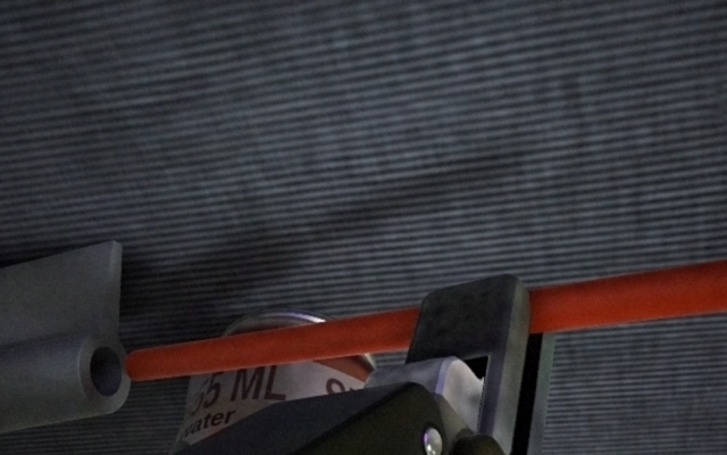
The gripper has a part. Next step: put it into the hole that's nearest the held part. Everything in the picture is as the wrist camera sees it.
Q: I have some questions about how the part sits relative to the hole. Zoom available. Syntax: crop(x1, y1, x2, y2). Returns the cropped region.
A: crop(80, 295, 240, 455)
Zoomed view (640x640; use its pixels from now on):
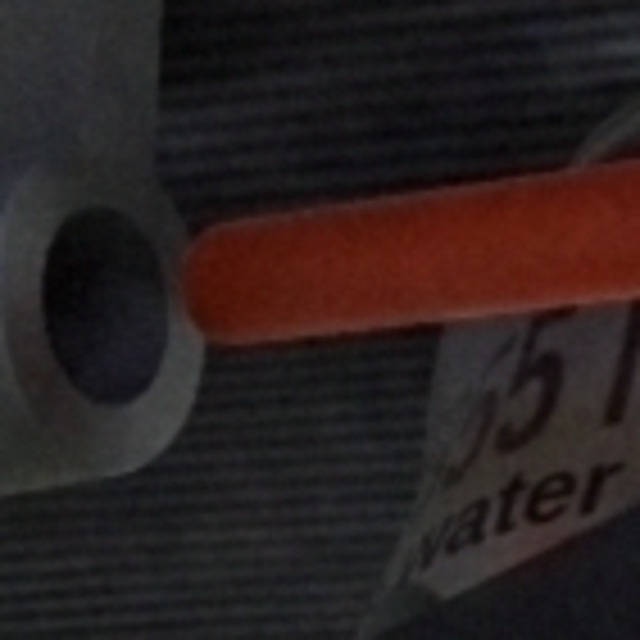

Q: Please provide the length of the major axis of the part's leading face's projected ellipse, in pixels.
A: 123 px

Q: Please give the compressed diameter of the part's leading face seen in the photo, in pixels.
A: 99 px

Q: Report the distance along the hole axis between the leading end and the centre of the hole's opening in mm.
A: 8 mm

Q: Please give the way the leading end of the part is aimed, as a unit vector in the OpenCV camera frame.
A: [-0.80, 0.19, 0.57]

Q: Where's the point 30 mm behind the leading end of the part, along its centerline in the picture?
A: [523, 243]

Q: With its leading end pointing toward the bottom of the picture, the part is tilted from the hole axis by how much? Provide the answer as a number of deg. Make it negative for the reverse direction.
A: -2.1

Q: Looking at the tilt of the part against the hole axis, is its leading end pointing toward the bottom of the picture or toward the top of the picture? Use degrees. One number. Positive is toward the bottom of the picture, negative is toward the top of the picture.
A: -2.1

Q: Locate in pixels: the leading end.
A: [228, 283]

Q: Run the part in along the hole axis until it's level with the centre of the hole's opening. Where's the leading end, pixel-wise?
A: [126, 303]

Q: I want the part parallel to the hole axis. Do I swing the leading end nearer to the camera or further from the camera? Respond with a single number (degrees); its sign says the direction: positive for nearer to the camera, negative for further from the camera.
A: 18.2

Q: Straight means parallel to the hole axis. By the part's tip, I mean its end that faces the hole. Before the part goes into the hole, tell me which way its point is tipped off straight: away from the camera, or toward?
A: Away

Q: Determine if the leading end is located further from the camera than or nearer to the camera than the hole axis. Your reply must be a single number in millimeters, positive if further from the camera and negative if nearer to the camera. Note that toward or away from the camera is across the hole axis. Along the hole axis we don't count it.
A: 2

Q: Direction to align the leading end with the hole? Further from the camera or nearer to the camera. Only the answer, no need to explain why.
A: nearer

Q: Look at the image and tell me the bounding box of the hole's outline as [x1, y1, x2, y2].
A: [41, 204, 168, 406]

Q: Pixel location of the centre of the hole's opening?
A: [106, 305]
